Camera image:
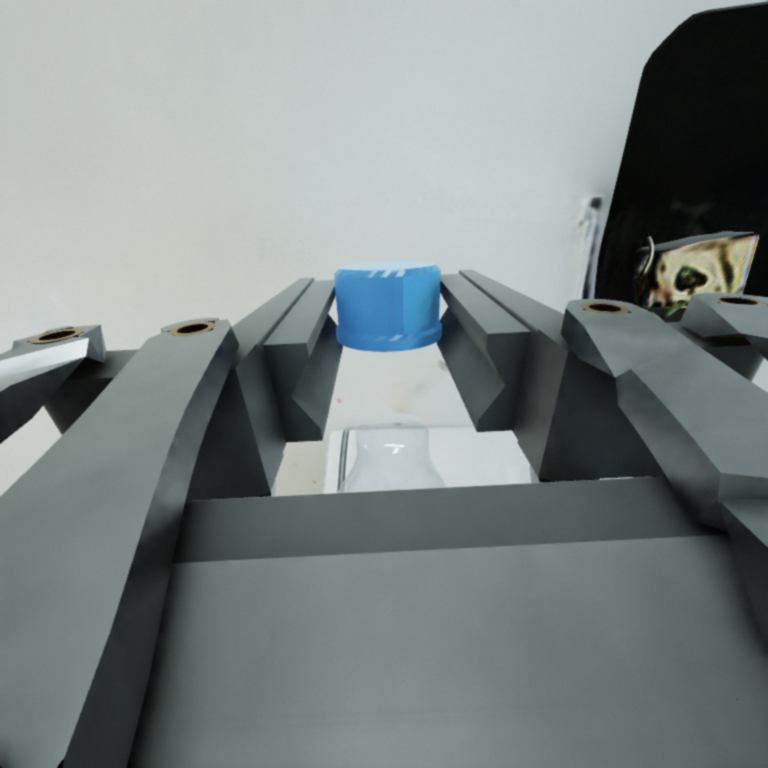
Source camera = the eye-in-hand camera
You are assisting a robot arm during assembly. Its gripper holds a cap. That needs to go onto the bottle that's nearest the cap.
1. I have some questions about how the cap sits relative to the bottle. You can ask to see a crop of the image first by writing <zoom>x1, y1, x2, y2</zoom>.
<zoom>270, 180, 570, 480</zoom>
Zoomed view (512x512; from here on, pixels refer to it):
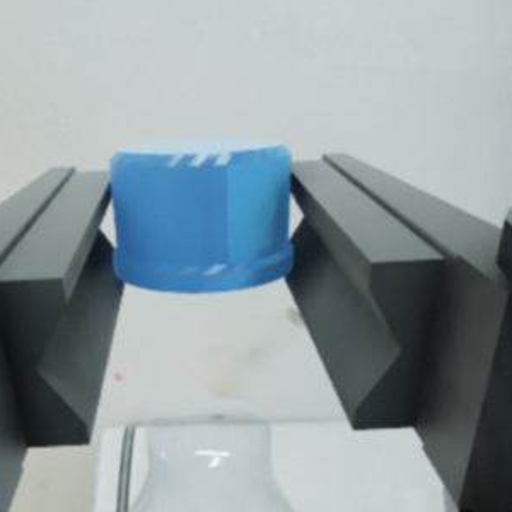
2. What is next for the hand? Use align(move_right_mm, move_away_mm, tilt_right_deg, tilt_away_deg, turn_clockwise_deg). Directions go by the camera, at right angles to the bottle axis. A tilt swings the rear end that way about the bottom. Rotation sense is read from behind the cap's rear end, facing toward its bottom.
align(0.0, -2.4, 0, 0, 0)
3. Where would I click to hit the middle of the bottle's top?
(208, 427)
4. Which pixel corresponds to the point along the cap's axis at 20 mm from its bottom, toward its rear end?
(199, 150)
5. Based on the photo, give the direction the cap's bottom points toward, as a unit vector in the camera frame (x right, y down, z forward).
[0.04, 0.91, 0.41]
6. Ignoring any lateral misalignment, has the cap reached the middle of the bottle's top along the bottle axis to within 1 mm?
no
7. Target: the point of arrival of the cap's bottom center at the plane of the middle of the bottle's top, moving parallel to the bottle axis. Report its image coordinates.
(208, 421)
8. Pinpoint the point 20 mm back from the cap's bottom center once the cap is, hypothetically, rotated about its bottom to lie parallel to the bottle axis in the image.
(199, 150)
